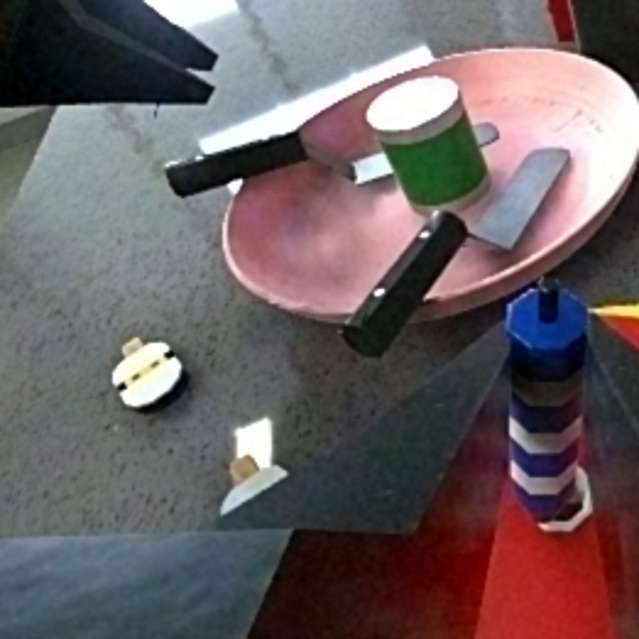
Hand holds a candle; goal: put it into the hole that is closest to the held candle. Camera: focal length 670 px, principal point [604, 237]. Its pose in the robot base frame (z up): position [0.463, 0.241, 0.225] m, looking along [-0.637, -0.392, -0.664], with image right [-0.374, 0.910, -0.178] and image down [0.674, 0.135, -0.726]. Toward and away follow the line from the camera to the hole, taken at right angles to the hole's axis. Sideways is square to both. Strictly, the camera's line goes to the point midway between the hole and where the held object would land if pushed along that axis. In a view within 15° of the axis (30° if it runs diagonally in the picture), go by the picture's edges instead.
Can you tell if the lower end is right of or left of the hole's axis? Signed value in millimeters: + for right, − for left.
-4.7

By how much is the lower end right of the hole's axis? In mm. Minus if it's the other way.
-4.7

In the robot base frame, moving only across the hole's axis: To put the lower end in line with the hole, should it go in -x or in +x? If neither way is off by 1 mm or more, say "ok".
-x

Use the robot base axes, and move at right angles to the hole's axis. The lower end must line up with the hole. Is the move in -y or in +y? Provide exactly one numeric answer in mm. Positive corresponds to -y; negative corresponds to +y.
-1.9

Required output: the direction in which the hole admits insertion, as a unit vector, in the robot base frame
[0.00, 0.00, -1.00]

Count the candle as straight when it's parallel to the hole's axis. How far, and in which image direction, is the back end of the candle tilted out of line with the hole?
13° to the right

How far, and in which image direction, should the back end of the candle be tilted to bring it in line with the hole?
13° to the left

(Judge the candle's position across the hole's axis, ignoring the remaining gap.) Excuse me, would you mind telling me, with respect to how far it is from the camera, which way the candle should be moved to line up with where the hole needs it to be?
Farther from the camera

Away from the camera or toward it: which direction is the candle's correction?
Away from the camera.

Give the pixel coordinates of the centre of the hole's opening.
[562, 497]

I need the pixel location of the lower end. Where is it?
[543, 510]

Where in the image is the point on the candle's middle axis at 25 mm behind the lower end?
[544, 446]

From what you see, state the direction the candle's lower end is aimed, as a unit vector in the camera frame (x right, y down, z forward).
[-0.07, 0.74, 0.67]

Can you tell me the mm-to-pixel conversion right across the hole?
4.8

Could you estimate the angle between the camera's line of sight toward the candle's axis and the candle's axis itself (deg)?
26

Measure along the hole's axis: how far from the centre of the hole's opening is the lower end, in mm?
1.7 mm

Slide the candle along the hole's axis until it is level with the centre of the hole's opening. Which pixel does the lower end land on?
[544, 514]

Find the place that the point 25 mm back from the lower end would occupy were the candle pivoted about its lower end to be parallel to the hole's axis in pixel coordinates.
[510, 448]

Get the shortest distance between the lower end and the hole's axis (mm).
4.9
